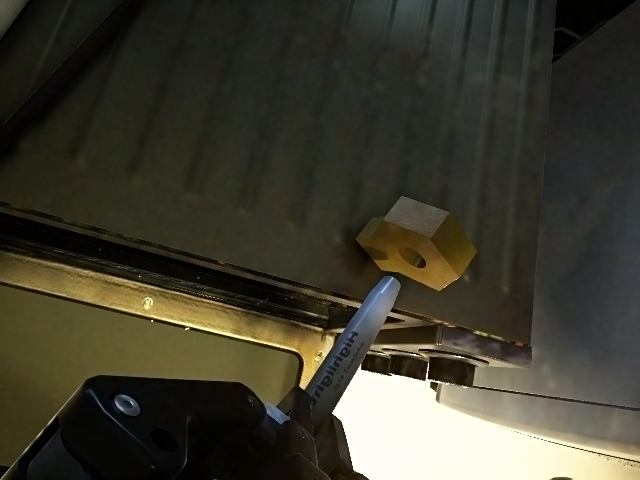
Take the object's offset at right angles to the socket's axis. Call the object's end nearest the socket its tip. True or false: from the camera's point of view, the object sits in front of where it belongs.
True

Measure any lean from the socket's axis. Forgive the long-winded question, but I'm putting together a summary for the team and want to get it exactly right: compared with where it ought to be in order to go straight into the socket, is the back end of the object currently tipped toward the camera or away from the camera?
Toward

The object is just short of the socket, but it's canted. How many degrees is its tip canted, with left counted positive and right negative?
+3.5°

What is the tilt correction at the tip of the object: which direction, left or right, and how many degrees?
Right, 3.5°
